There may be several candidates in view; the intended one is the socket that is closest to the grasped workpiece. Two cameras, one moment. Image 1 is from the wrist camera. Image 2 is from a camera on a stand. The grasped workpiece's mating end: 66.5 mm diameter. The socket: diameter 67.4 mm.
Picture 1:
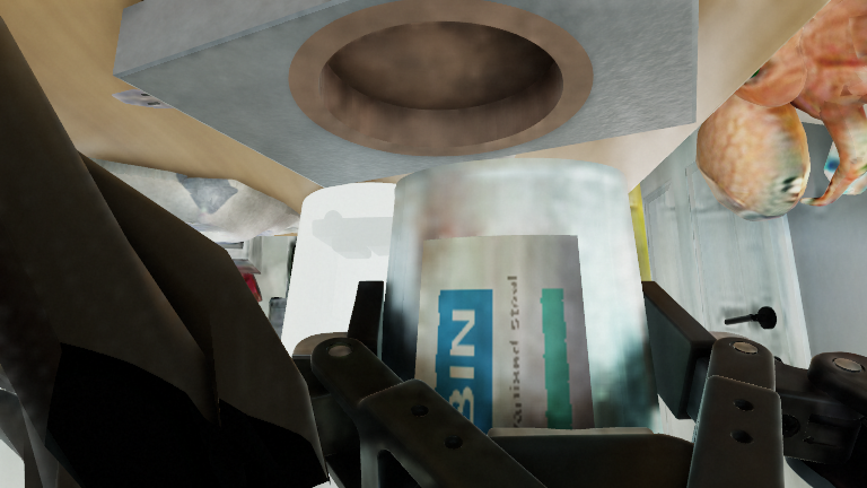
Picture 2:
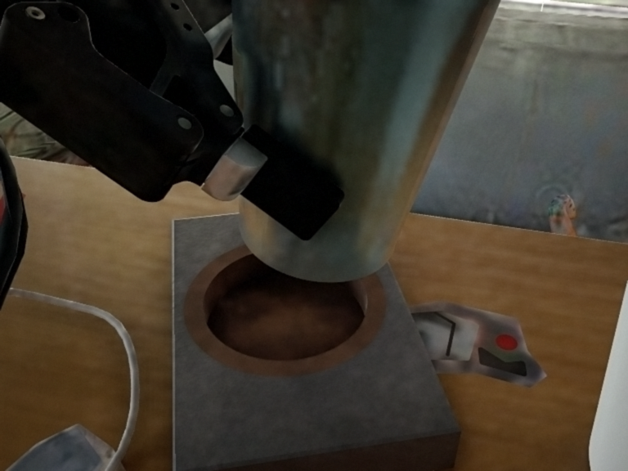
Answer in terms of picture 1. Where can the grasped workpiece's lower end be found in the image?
(507, 185)

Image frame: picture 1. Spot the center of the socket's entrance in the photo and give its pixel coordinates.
(440, 98)

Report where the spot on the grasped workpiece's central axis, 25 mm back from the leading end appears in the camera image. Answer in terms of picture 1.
(509, 273)

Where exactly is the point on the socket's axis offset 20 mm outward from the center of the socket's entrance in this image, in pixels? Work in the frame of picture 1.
(440, 164)

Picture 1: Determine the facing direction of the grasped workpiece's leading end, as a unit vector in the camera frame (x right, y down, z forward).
[-0.01, -1.00, 0.10]

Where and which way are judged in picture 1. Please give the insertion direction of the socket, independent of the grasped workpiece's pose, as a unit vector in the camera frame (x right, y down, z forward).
[0.00, -0.97, 0.25]

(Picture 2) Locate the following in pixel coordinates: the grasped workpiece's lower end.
(317, 228)

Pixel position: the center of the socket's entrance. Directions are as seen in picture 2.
(285, 298)

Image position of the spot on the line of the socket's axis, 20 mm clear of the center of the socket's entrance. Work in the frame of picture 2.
(284, 260)

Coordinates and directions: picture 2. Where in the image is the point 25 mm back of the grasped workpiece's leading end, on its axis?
(327, 178)

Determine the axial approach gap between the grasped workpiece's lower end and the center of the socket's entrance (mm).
23.1

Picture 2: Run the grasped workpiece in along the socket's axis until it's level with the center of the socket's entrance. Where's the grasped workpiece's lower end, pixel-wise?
(318, 272)

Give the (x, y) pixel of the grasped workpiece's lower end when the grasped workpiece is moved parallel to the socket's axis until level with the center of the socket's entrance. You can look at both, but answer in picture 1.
(505, 112)

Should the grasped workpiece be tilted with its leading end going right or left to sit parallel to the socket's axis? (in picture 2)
Right

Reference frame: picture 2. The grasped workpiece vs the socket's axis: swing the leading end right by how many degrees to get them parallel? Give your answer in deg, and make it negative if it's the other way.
+8

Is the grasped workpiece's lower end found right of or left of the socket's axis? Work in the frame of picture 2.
Right

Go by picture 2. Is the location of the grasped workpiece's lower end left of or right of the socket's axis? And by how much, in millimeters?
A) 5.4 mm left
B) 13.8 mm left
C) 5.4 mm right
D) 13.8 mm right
D

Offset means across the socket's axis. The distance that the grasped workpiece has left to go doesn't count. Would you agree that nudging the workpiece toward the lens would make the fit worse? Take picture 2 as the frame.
No

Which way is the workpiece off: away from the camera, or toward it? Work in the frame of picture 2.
away

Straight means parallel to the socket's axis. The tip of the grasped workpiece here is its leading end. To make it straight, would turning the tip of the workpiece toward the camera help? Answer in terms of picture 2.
Yes

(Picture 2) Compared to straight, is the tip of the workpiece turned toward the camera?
No

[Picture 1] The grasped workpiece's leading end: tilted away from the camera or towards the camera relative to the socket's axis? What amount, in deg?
9° towards

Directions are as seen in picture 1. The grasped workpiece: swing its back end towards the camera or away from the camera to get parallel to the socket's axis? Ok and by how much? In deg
9° towards
